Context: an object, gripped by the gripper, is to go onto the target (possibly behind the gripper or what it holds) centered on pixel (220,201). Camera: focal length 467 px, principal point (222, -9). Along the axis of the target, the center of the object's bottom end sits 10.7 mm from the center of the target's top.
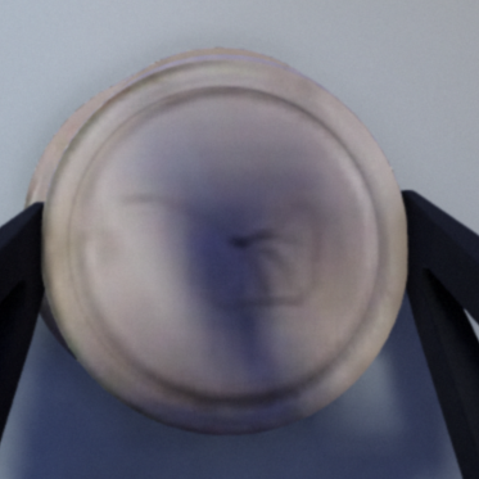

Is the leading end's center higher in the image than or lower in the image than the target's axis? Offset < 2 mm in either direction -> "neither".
lower
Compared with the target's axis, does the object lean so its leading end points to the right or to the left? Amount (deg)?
4° right
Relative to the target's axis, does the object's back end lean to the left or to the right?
left
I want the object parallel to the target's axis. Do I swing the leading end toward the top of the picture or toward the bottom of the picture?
down
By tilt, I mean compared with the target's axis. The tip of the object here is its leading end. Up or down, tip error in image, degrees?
Up 12°
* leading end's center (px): (223, 226)
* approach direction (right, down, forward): [-0.05, 0.25, 0.97]
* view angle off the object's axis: 25°
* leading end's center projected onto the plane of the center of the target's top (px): (221, 216)
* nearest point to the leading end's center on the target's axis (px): (222, 210)
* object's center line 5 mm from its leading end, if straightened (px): (224, 231)
